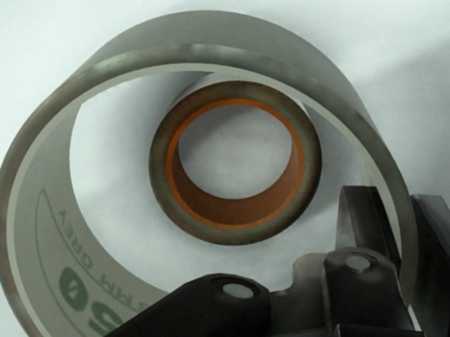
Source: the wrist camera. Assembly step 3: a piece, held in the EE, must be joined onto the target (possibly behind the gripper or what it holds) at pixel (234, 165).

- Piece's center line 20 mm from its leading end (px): [210, 202]
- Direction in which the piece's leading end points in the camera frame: [0.05, -0.29, 0.95]
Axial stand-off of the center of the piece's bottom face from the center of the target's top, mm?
Can't tell exactly when looking along the axis: probably 0 to 17 mm. A side view would settle it.
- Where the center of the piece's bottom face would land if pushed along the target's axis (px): [215, 164]
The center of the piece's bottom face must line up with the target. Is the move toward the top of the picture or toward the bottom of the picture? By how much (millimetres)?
0.3 mm down
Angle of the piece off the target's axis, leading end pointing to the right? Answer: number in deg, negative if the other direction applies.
1.4
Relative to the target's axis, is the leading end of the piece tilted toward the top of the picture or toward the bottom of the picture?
Up
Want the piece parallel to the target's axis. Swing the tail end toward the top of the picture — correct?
Yes
